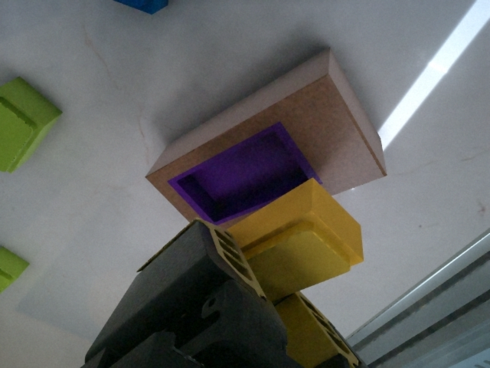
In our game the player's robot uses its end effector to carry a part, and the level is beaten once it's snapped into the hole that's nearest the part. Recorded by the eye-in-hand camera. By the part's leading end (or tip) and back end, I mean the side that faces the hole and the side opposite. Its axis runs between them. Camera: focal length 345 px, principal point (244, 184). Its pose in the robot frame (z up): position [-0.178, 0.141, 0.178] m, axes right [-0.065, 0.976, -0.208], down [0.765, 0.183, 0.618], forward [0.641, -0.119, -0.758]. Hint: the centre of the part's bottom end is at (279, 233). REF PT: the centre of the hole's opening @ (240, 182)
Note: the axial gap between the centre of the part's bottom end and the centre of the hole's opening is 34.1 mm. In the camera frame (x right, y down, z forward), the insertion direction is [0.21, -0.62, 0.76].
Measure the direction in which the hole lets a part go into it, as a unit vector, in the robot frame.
[0.00, 0.00, -1.00]

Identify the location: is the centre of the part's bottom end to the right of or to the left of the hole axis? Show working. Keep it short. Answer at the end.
Leading end at (279, 233), hole at (240, 182)
Gap along the axis ≈ 34.1 mm
Pushed straight in, it lands at (287, 186)
Its miss has a component of 46.8 px right
Scale that way ≈ 1.87 px/mm
Offset = 46.8 / 1.87 = 25.0 mm
=> Right

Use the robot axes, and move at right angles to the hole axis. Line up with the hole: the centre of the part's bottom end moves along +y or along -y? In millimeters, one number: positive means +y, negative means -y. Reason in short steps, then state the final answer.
Move right ≈ -25.1 mm, along [0.10, 0.99, 0.00]
Move to the far side ≈ 6.0 mm, along [0.99, -0.10, 0.00]
y: -25.1 × 0.99 + 6.0 × -0.1 = -25.4 mm
=> -25.4

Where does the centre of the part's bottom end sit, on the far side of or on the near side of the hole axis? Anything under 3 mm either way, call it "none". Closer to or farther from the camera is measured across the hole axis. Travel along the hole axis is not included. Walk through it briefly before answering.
Leading end at (279, 233), hole at (240, 182)
Gap along the axis ≈ 34.1 mm
Pushed straight in, it lands at (287, 186)
Its miss has a component of 8.6 px to the near side
Scale that way ≈ 1.43 px/mm
Offset = 8.6 / 1.43 = 6.0 mm
=> Near side

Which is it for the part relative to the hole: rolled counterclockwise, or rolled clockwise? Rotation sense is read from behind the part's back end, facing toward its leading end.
Counterclockwise

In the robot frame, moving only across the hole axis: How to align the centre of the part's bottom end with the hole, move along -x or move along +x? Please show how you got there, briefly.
Move right ≈ -25.1 mm, along [0.10, 0.99, 0.00]
Move to the far side ≈ 6.0 mm, along [0.99, -0.10, 0.00]
x: -25.1 × 0.1 + 6.0 × 0.99 = 3.4 mm
=> +x

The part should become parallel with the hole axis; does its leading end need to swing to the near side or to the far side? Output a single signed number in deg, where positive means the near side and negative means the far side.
0

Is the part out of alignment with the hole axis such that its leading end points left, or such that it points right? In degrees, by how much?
Left, 1 deg

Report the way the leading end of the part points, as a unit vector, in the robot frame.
[0.00, -0.01, -1.00]
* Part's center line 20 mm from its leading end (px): (273, 268)
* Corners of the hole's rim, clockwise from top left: (175, 181), (274, 130), (312, 183), (214, 222)
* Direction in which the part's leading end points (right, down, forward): [0.19, -0.62, 0.76]
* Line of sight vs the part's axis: 47 deg
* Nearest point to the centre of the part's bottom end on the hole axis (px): (224, 227)
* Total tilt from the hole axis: 1 deg
